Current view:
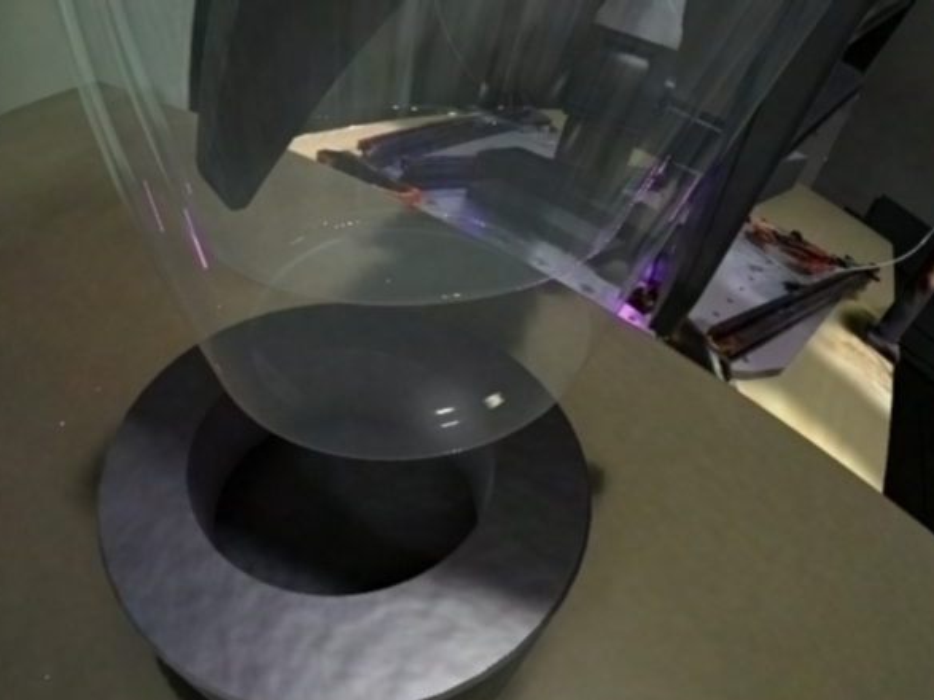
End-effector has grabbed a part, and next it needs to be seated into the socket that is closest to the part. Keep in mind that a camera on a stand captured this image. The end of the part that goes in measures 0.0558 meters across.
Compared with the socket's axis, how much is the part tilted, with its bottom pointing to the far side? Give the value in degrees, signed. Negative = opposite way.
5
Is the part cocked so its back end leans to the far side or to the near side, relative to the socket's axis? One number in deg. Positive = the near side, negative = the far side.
5
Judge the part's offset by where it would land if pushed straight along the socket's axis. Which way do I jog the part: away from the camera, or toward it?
away
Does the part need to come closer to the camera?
No.
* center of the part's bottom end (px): (401, 308)
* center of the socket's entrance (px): (338, 447)
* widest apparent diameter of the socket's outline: 307 px
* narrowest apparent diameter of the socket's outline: 247 px
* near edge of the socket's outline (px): (340, 596)
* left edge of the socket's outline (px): (189, 450)
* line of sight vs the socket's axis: 41°
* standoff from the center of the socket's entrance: 32.5 mm
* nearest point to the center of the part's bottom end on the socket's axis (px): (335, 288)
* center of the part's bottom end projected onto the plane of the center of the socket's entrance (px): (389, 466)
